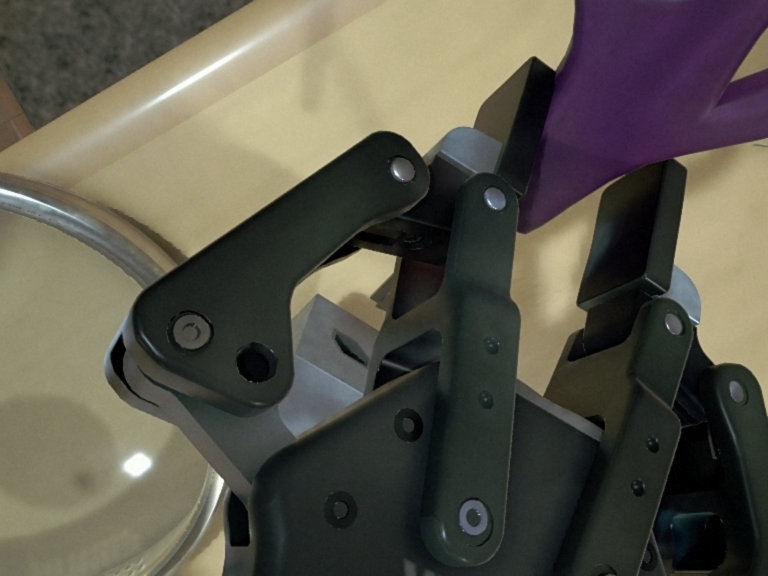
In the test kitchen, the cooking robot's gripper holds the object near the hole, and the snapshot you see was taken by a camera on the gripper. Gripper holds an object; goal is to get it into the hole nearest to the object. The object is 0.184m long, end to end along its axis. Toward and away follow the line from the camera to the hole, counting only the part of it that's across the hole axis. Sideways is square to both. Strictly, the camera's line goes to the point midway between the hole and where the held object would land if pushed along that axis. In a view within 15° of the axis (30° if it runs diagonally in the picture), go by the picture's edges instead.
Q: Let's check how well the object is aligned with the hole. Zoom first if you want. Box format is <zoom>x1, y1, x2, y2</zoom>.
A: <zoom>290, 280, 420, 410</zoom>
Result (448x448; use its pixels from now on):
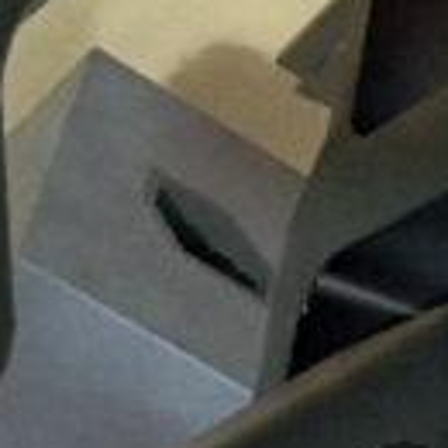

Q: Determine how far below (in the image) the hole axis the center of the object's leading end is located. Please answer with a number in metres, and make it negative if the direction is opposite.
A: -0.005

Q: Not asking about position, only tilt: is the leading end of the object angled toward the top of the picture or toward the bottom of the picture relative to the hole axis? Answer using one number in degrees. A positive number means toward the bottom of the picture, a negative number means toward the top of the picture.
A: 0

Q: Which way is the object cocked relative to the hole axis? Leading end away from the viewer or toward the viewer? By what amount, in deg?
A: Away, 9°

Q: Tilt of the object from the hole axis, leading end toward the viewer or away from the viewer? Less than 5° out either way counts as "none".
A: Away

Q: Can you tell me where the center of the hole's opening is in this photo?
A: x=213, y=238

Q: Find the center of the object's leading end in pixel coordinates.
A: x=311, y=88

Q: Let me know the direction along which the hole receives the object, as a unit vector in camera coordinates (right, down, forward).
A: [-0.56, 0.51, 0.65]

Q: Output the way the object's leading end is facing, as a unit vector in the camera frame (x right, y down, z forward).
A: [-0.47, 0.43, 0.77]

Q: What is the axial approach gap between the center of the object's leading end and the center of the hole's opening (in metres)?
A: 0.022 m

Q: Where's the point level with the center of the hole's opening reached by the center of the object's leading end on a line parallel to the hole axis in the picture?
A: x=193, y=193

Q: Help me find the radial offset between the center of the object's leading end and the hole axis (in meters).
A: 0.005 m
